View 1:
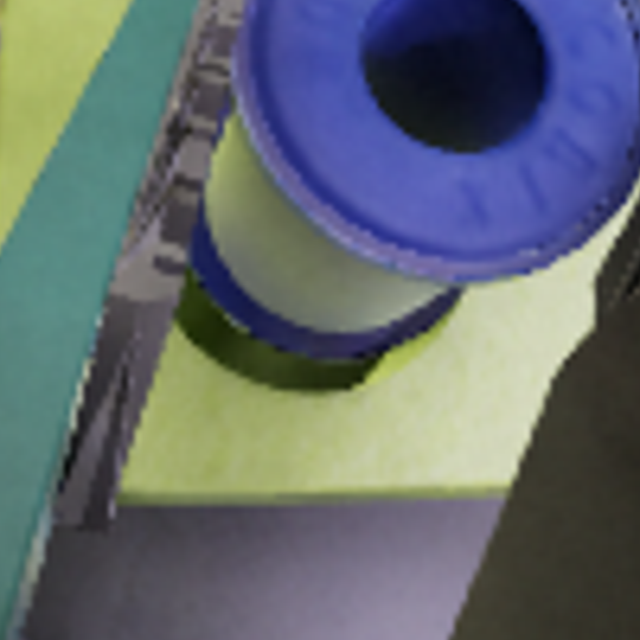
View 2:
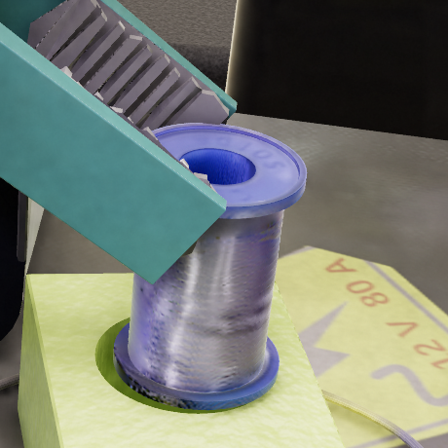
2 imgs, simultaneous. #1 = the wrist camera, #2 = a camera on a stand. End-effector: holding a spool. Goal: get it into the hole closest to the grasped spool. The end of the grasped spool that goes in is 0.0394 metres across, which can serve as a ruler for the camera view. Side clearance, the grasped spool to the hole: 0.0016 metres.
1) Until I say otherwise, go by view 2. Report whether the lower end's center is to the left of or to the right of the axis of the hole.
right
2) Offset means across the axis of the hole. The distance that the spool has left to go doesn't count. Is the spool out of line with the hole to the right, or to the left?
right
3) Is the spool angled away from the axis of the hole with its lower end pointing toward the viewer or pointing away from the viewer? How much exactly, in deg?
toward, 0.5°
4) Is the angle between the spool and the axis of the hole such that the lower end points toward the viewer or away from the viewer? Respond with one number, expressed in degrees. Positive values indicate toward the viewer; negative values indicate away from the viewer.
0.5
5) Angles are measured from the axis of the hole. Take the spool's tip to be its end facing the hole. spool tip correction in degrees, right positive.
-1.7
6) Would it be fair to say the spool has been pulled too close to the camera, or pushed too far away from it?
pulled
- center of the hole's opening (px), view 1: (311, 225)
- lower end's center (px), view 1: (332, 205)
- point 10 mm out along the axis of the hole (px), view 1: (329, 204)
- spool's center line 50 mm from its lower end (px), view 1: (448, 73)
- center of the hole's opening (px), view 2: (184, 360)
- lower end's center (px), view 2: (196, 361)
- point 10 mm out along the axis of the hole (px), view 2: (189, 325)
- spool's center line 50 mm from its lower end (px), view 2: (213, 174)
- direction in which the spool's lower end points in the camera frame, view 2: [-0.10, 0.85, 0.51]
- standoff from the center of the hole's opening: 0.1 cm
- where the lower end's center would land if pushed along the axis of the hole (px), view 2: (195, 365)
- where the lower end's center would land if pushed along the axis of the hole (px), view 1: (330, 208)
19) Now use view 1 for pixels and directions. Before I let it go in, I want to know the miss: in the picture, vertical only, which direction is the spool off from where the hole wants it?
Up
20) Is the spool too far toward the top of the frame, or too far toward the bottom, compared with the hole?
Too far toward the top
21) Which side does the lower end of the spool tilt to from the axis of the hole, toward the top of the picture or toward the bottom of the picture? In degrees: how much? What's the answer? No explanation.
up, 1.5°
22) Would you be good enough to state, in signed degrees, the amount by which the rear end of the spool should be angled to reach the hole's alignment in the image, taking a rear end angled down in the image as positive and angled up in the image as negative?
-1.5°
